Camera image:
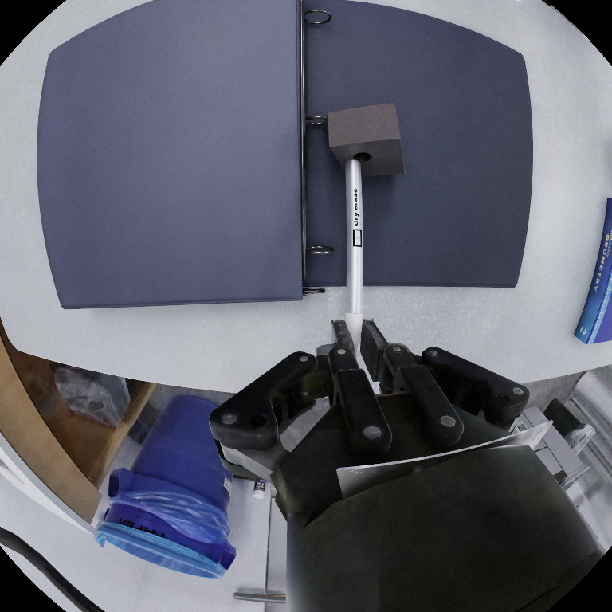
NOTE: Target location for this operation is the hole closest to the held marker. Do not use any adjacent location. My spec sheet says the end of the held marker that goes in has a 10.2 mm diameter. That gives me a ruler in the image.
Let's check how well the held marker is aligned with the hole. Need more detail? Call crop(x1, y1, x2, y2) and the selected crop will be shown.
crop(310, 120, 410, 220)
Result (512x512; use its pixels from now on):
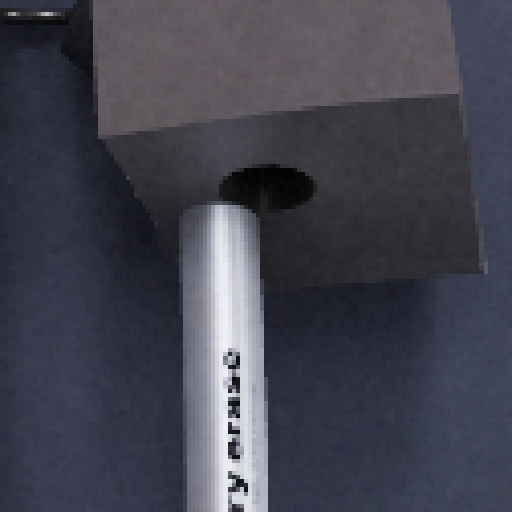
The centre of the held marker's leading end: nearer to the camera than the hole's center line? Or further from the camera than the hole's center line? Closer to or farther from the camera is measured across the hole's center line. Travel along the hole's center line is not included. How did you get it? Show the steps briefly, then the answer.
Leading end at (218,216), hole at (267,189)
Gap along the axis ≈ 0.8 mm
Pushed straight in, it lands at (218,211)
Its miss has a component of 20.8 px further from the camera
Scale that way ≈ 3.68 px/mm
Offset = 20.8 / 3.68 = 5.7 mm
Final answer: Further
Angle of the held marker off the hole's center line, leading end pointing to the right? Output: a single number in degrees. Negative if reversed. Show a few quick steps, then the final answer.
Leading end at (218,216)
30 mm back along its center line: (225,427)
If it were straight, that would be at (229,425)
The difference has a component of 4.5 px to the left
At about 7.97 px/mm, that's 4.5 / 7.97 = 0.6 mm
Its tail end leans asin(0.6 / 30) = 1° that way, so its leading end points to the right
Final answer: 1
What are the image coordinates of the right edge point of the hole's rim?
(315,188)
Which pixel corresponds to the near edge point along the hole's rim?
(266,165)
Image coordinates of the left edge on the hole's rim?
(218,190)
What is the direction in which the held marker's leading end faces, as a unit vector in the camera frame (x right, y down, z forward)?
[0.01, -1.00, -0.06]
